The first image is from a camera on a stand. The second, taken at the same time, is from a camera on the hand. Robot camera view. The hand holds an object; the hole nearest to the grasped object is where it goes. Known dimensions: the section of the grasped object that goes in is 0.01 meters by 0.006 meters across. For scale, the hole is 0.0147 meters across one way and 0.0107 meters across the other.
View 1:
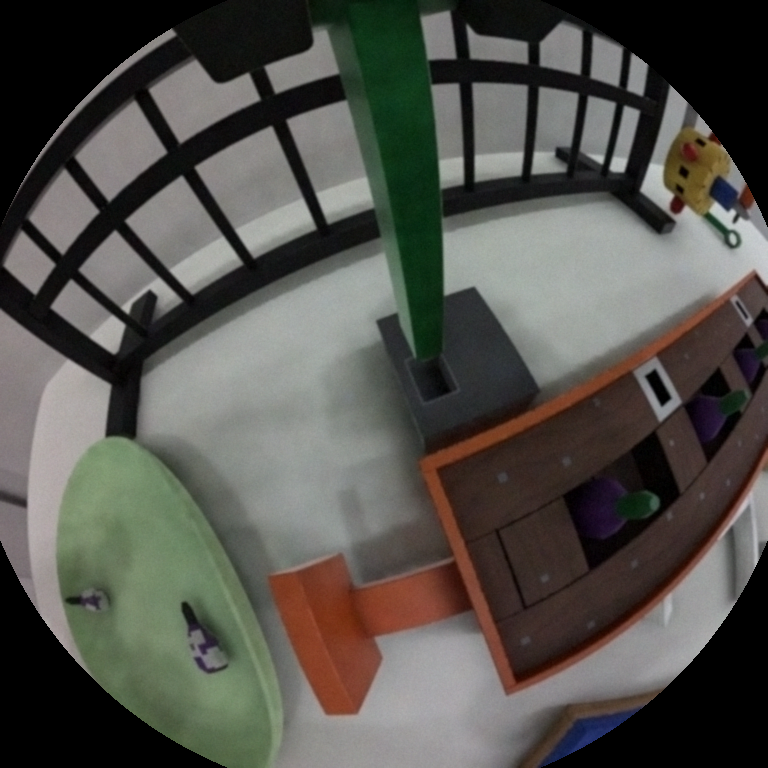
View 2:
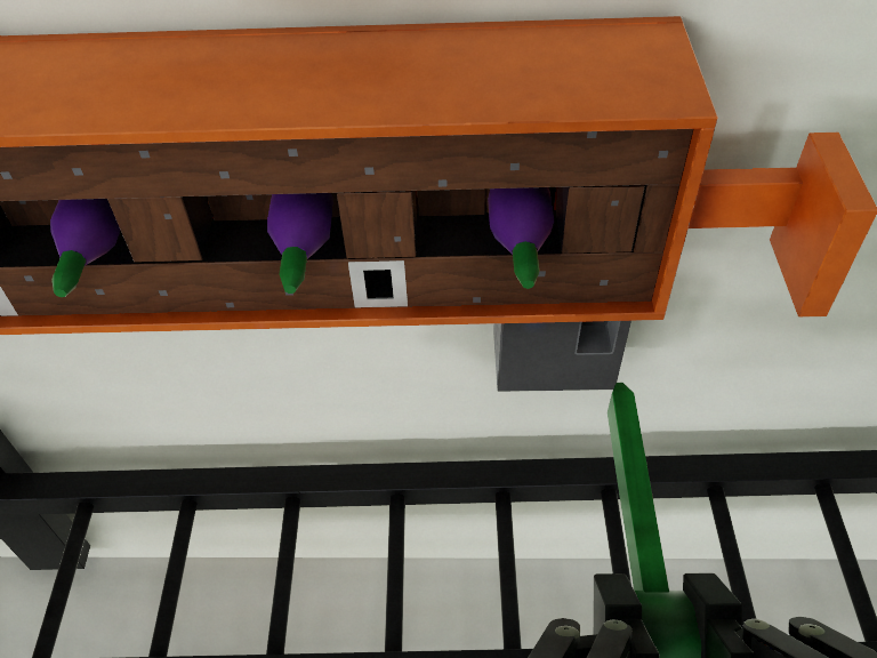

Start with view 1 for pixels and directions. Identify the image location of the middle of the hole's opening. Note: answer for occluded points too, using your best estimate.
[431, 375]

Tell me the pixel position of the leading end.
[422, 350]

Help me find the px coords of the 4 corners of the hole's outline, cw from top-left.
[406, 361], [438, 349], [458, 389], [423, 403]

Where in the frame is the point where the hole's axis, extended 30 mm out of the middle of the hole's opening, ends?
[426, 311]

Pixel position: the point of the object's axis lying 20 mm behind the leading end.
[416, 288]

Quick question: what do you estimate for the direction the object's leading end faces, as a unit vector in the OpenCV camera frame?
[0.17, 0.42, 0.89]

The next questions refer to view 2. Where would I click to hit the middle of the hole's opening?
[597, 337]

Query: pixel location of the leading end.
[617, 388]

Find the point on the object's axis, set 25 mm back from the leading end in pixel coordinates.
[630, 466]

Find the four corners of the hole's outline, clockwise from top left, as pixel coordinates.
[581, 321], [618, 321], [611, 352], [576, 353]

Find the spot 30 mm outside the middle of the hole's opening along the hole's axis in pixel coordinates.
[611, 421]

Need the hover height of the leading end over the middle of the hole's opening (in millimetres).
20.9

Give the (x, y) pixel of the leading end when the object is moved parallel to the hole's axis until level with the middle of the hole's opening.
[607, 330]

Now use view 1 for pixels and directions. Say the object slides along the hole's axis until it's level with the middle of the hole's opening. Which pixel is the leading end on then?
[426, 387]

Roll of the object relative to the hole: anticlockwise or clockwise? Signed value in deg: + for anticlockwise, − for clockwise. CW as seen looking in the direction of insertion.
0

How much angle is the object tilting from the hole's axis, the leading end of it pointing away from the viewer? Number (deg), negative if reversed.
-1

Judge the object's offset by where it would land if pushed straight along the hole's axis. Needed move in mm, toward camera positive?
-3.7 mm

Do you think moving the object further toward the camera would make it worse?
Yes

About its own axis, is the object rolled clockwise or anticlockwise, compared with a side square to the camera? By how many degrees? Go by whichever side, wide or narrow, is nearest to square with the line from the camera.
17° anticlockwise

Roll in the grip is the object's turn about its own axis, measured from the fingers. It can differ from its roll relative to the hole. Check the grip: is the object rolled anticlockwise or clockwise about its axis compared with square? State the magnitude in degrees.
0°
